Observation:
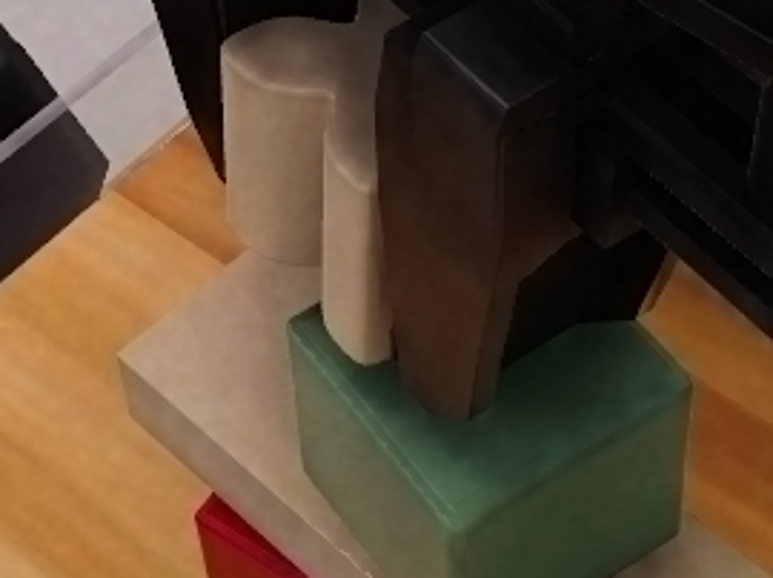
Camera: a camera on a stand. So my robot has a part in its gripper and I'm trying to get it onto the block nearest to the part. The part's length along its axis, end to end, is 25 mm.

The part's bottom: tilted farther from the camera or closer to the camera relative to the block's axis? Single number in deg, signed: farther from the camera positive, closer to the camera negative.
-4
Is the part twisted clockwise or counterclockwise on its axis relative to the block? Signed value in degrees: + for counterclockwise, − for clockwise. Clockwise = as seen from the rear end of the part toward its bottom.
1
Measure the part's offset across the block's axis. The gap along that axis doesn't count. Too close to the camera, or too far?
Too far.
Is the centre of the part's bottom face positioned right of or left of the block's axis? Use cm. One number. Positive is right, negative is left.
-0.9
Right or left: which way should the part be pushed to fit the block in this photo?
It should be pushed to the right.
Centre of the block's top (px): (483, 343)
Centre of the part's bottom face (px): (390, 245)
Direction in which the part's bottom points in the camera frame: [0.05, 0.71, 0.70]
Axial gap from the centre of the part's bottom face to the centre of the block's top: 0.3 cm
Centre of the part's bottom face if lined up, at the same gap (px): (484, 325)
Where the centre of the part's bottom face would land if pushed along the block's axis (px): (391, 264)
